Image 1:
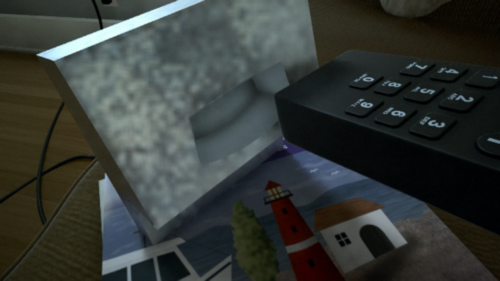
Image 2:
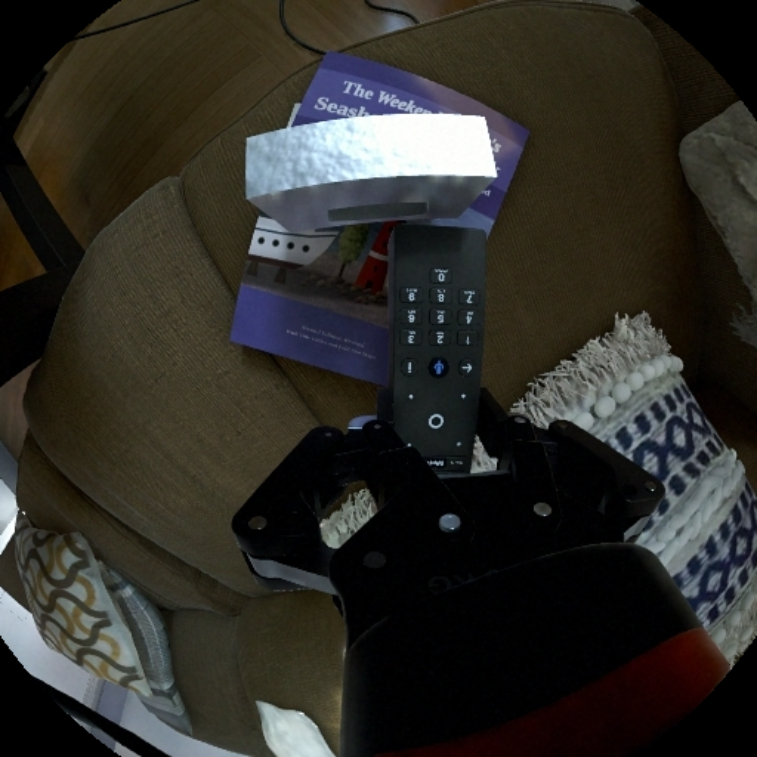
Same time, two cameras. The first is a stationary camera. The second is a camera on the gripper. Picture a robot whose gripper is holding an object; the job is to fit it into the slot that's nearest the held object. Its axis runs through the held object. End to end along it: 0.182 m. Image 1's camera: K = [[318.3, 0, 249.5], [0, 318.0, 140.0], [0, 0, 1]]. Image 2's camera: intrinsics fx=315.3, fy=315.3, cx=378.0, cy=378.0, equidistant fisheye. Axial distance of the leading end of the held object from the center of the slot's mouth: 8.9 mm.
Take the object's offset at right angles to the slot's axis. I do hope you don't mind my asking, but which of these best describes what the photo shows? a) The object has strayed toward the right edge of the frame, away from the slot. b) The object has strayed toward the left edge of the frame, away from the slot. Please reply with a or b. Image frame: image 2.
a
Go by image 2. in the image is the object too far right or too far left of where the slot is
too far right
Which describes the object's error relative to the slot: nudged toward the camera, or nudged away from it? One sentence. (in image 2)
It's nudged away from the camera.
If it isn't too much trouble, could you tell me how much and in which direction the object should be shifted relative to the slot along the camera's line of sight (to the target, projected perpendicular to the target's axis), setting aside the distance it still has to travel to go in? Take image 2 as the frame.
8 mm toward the camera
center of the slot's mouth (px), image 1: (247, 113)
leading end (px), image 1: (315, 95)
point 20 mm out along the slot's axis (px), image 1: (286, 125)
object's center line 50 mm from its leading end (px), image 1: (446, 131)
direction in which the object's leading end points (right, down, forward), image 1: [-0.58, -0.31, 0.75]
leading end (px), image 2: (437, 228)
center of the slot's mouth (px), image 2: (378, 211)
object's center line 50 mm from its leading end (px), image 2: (436, 329)
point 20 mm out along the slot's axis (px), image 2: (382, 252)
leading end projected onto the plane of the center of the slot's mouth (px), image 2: (435, 212)
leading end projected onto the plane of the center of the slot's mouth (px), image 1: (298, 92)
